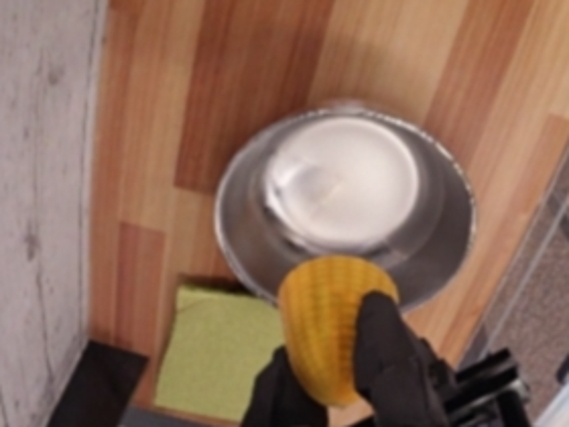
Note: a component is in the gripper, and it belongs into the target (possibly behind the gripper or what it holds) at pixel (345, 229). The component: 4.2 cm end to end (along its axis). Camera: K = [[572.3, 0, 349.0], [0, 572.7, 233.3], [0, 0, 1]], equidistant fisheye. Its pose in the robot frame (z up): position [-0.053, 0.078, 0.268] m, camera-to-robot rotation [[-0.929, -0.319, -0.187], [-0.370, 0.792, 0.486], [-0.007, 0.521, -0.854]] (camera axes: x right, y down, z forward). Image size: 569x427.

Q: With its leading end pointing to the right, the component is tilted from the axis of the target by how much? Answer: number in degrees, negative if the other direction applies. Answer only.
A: -1
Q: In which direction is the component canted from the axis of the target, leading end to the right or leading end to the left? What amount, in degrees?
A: left, 1°
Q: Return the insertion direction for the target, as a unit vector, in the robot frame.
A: [0.00, 0.00, -1.00]
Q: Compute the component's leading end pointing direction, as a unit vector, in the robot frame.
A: [0.04, -0.04, -1.00]
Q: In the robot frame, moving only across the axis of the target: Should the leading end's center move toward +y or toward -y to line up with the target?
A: +y
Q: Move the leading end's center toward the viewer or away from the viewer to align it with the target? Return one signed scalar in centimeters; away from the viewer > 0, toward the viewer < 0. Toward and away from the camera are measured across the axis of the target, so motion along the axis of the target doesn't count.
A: +1.25
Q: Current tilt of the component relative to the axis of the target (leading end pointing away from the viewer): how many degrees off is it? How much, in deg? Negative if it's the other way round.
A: -3
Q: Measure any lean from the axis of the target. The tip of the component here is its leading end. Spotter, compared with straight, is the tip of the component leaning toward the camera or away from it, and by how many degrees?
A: Toward the camera, 3°
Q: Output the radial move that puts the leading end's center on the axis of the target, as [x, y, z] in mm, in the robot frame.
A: [-6.1, 11.0, 0.0]
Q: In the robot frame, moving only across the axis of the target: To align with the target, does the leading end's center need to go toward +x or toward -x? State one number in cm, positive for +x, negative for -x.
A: -0.61
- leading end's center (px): (337, 303)
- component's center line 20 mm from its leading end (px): (337, 346)
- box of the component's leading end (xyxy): [277, 256, 397, 345]
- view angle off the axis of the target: 31°
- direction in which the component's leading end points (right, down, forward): [-0.02, -0.57, 0.82]
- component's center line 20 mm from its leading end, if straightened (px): (336, 343)
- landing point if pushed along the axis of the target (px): (341, 205)
